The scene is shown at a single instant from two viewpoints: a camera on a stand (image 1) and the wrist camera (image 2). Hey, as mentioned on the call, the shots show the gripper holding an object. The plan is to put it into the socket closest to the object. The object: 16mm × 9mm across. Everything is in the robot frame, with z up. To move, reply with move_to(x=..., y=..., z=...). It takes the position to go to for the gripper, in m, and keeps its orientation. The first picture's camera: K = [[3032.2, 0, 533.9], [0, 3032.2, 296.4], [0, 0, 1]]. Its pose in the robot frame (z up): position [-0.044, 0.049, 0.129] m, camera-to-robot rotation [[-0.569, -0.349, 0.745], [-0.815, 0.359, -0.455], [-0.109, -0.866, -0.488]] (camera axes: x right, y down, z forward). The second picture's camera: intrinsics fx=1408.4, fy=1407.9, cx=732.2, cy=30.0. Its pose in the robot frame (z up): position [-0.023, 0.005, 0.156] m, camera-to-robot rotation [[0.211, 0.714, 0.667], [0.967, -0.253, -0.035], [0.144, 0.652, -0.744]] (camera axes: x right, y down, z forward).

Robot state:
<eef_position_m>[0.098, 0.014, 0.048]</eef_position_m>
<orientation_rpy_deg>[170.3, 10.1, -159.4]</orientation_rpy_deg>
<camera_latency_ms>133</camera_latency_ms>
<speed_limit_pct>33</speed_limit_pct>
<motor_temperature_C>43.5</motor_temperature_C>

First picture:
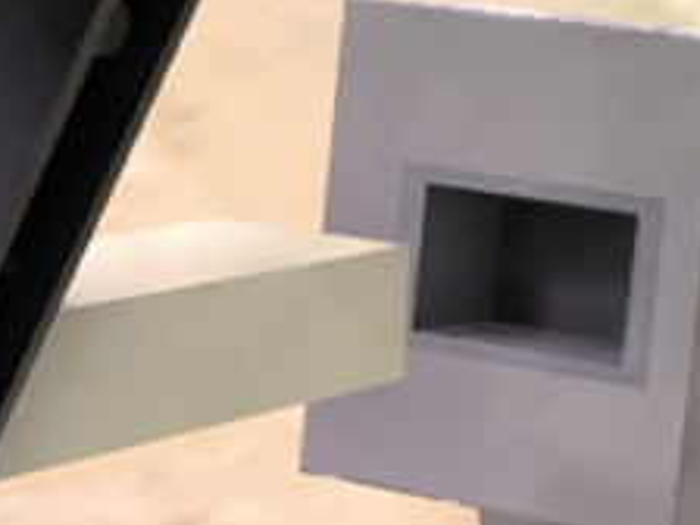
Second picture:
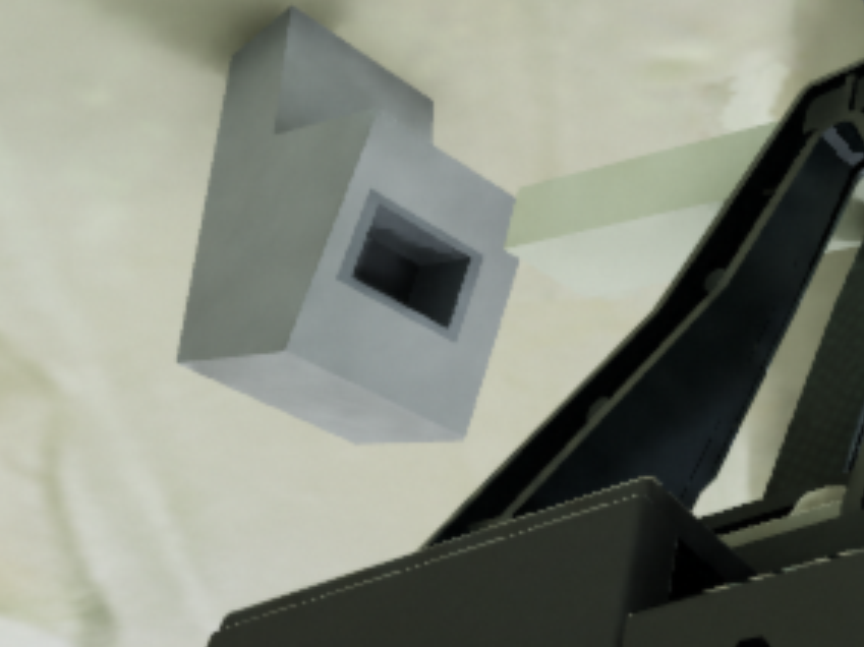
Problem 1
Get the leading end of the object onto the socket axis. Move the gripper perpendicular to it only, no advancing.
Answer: move_to(x=0.098, y=0.014, z=0.048)
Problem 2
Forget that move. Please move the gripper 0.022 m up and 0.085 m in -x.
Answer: move_to(x=0.013, y=0.014, z=0.070)
